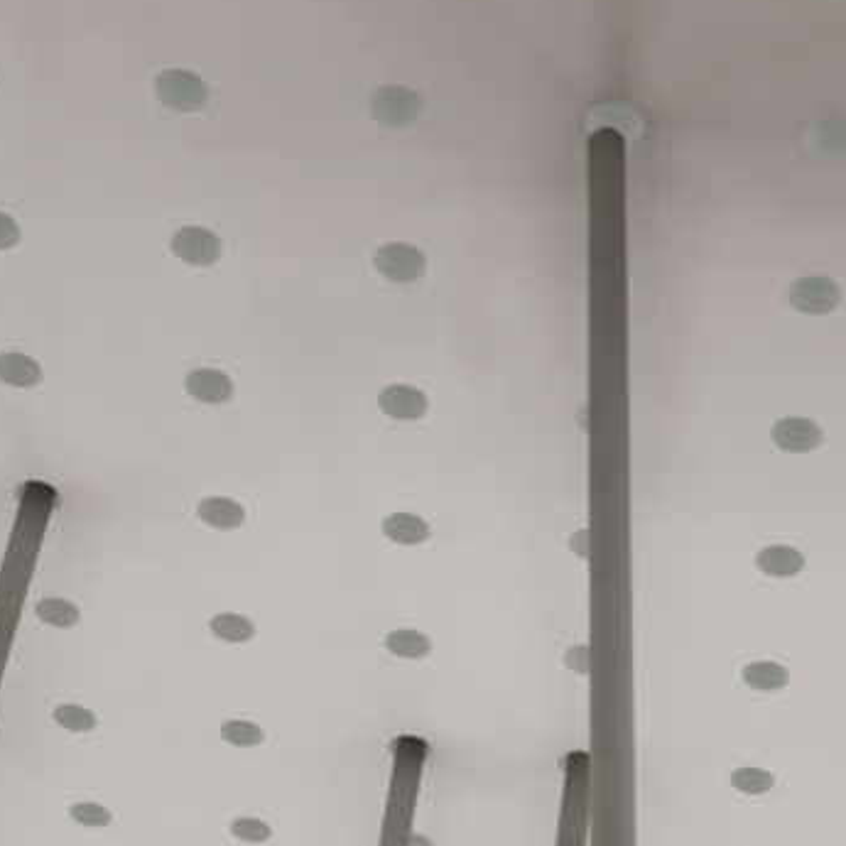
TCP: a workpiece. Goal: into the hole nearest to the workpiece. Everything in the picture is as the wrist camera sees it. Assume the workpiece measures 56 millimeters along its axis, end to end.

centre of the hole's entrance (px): (613, 123)
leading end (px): (606, 134)
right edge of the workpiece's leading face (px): (624, 135)
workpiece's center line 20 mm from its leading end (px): (609, 466)
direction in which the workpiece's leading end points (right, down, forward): [0.01, -0.77, 0.64]
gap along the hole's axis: 0.8 mm
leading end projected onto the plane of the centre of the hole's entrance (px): (607, 122)
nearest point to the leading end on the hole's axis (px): (612, 134)

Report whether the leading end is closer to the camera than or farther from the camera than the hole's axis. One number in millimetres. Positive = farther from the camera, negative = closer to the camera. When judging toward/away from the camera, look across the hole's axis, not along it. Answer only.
0.0

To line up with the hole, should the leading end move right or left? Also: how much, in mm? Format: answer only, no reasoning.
0.3 mm right

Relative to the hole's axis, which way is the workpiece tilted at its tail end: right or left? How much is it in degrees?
6° right
